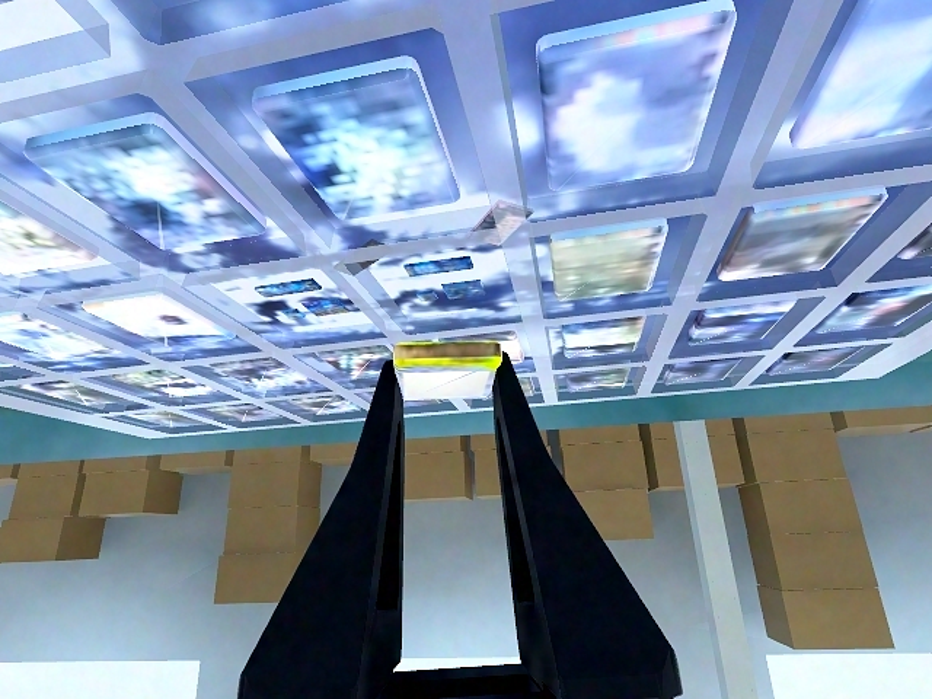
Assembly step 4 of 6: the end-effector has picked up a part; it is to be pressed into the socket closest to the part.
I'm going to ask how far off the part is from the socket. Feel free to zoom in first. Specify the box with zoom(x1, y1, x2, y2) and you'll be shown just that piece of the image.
zoom(200, 140, 540, 480)
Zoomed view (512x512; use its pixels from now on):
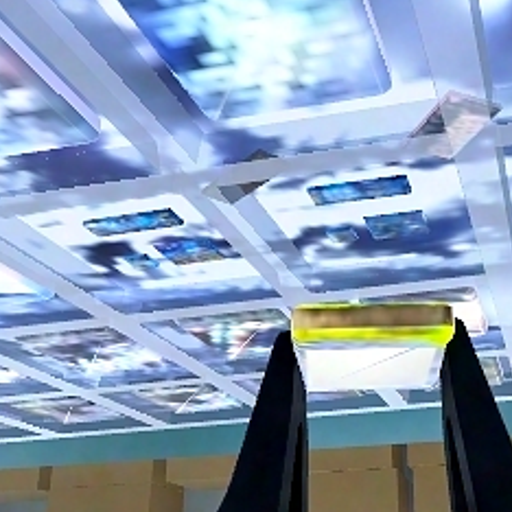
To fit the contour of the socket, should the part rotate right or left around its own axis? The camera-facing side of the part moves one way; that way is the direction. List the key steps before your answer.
Across its leading end, its midline runs from (296,338) to (443,334)
Matched to the socket, that would run from (300,344) to (442,327)
So it's rolled about 15° right
Final answer: Left
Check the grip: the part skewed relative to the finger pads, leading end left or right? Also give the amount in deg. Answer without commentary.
0°
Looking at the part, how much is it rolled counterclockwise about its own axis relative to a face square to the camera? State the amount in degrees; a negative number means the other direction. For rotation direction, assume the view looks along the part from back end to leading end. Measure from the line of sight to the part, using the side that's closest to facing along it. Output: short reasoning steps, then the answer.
Across its leading end, its midline runs from (296,338) to (443,334)
Square to the camera, that would run from (296,339) to (443,333)
So it's rolled about 2° clockwise
Final answer: -2
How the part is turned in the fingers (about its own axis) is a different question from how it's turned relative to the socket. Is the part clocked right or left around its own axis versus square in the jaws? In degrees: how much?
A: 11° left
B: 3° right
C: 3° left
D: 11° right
B
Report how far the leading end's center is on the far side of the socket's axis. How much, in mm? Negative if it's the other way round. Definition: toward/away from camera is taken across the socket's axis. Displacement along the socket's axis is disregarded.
8.4
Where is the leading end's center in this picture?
(370,336)
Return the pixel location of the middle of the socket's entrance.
(368,236)
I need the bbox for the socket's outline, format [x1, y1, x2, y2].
[215, 153, 486, 294]
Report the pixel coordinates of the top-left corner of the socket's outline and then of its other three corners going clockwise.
(215,186), (453,153), (486,274), (310,294)
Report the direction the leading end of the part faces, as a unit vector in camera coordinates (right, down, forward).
[-0.05, -0.93, 0.37]
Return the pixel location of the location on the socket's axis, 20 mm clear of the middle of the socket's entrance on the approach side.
(371,344)
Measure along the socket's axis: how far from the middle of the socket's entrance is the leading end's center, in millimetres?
15.8 mm
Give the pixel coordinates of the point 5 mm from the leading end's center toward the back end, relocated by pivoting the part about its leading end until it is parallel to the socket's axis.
(371,363)
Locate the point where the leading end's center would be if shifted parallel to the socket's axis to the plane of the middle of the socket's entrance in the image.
(368,256)
